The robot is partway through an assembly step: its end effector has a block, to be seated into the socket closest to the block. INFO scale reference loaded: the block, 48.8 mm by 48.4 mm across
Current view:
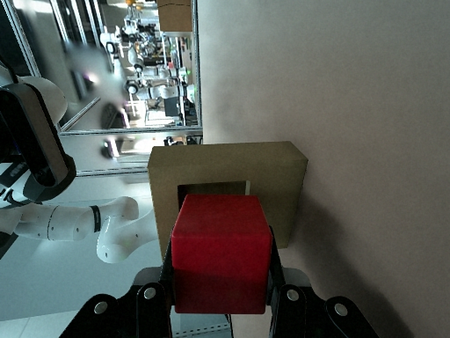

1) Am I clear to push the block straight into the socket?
No. Swing the block's rear end 6.4° right and 14.7° farther from the camera, pivoting on its leading end. Move the block 3.2 mm left and 2.7 mm closer to the camera. Then push it straight in.
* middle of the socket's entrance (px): [214, 211]
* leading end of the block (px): [221, 225]
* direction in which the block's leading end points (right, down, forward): [-0.01, -0.29, 0.96]
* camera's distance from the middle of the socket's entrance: 17.4 cm
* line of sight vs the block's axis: 30.5°
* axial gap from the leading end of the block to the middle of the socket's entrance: 12.9 mm
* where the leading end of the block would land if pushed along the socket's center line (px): [218, 213]
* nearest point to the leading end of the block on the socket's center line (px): [216, 223]
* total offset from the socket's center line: 4.2 mm
